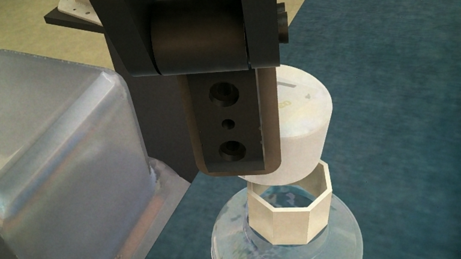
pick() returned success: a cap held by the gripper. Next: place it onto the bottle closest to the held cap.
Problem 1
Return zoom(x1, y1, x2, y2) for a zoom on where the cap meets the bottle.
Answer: zoom(190, 49, 400, 259)
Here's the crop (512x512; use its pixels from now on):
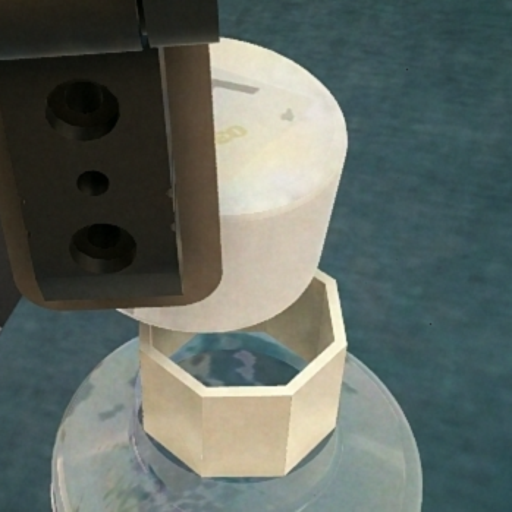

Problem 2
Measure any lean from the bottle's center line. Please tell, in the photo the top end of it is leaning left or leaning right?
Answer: right

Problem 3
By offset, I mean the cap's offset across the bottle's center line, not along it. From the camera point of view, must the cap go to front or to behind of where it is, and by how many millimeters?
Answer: To front, 8.3 mm

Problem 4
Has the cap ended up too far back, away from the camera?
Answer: Yes
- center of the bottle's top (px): [239, 314]
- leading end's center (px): [190, 239]
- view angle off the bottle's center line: 40.5°
